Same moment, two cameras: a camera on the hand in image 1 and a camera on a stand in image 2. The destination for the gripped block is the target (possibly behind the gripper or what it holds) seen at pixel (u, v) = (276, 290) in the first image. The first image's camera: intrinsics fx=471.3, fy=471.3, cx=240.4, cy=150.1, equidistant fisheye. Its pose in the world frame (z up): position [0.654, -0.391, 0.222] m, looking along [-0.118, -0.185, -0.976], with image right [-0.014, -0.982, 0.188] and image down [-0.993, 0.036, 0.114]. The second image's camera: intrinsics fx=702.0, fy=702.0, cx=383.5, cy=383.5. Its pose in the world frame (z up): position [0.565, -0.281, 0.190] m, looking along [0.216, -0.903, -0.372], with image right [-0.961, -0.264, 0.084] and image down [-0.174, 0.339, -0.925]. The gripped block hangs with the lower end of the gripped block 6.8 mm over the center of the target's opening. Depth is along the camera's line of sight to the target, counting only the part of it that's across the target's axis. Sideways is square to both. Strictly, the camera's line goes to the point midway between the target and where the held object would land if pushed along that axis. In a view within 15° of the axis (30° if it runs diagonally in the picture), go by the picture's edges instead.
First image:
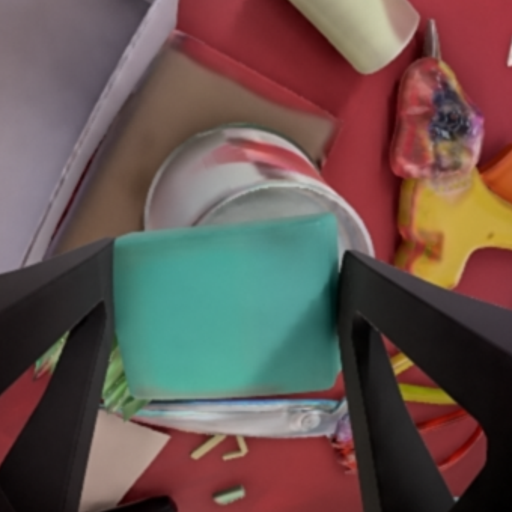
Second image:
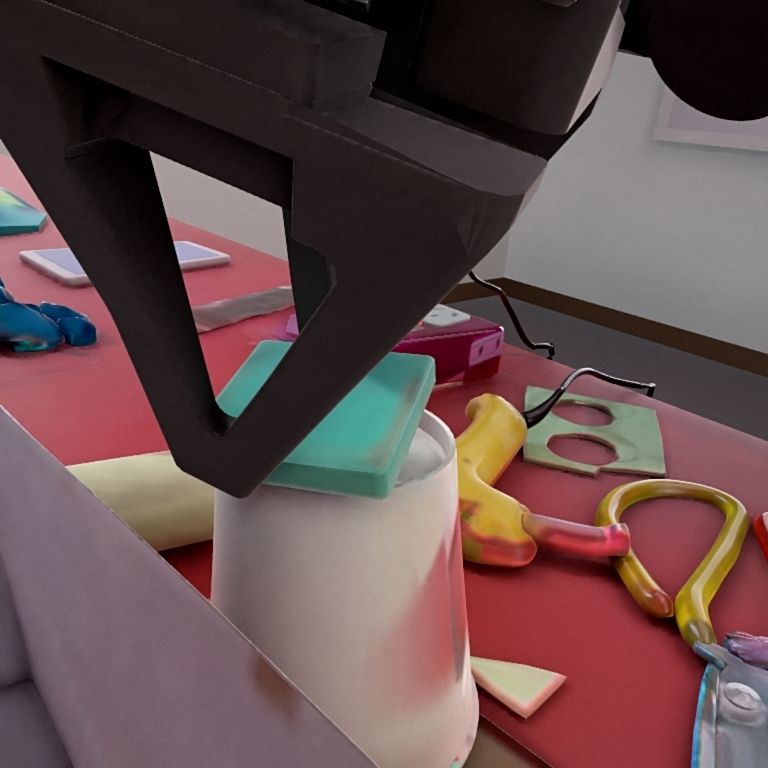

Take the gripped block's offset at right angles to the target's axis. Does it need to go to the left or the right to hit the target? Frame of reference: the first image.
right

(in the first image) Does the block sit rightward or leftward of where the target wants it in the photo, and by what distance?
Leftward, 10.0 mm

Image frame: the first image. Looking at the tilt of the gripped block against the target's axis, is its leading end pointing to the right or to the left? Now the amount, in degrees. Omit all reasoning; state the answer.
8° right

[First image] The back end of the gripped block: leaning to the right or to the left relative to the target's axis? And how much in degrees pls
8° left

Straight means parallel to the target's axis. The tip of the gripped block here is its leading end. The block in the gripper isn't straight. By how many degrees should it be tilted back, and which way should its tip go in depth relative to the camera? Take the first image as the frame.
5°, tip toward the camera

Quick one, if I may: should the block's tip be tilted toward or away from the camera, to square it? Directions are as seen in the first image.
Toward
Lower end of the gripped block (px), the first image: (237, 308)
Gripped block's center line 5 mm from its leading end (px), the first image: (238, 318)
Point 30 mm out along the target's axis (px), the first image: (318, 352)
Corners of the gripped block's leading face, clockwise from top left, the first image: (120, 231), (335, 209), (342, 369), (150, 388)
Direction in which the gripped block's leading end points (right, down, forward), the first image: [-0.03, -0.10, 0.99]
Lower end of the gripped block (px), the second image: (325, 422)
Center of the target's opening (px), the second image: (339, 430)
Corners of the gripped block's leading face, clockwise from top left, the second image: (269, 359), (435, 378), (402, 508), (186, 477)
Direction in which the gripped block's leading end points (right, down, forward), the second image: [-0.02, 0.86, 0.51]
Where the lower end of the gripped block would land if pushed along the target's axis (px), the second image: (324, 451)
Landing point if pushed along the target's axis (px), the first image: (232, 296)
